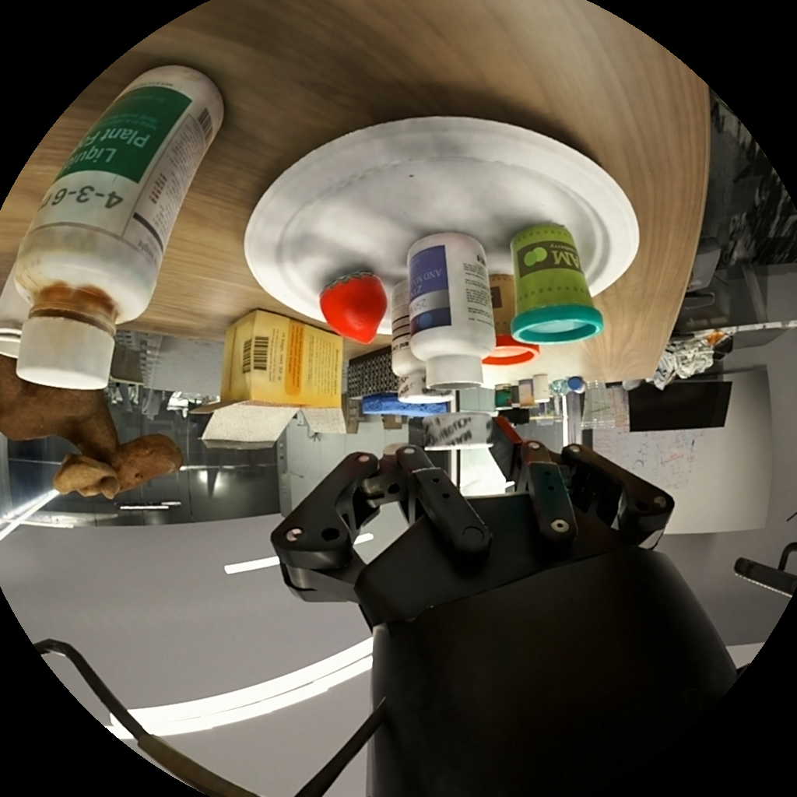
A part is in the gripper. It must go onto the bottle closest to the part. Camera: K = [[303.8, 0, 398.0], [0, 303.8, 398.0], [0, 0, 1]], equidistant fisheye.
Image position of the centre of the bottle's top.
(455, 386)
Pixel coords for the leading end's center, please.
(456, 416)
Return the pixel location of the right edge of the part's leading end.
(491, 414)
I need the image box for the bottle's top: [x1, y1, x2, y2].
[426, 381, 484, 390]
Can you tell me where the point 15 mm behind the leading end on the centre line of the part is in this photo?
(458, 443)
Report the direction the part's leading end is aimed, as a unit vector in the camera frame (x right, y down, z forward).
[-0.02, -0.98, 0.18]
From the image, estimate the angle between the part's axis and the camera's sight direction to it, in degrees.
83 deg
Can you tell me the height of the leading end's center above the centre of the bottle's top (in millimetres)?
15 mm
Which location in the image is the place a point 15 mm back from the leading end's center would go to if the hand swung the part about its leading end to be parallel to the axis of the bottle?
(457, 443)
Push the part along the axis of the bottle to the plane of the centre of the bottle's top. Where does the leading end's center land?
(456, 388)
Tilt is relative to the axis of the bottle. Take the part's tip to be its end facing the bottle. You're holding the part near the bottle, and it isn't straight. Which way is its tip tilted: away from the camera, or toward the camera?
away
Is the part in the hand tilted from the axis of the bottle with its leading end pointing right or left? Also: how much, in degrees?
Left, 1 deg
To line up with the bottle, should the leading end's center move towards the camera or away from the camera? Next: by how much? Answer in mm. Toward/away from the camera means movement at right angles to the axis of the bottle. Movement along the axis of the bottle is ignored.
Unclear from this view: probably between 21 mm towards and 4 mm towards. A closer look or another angle would help.
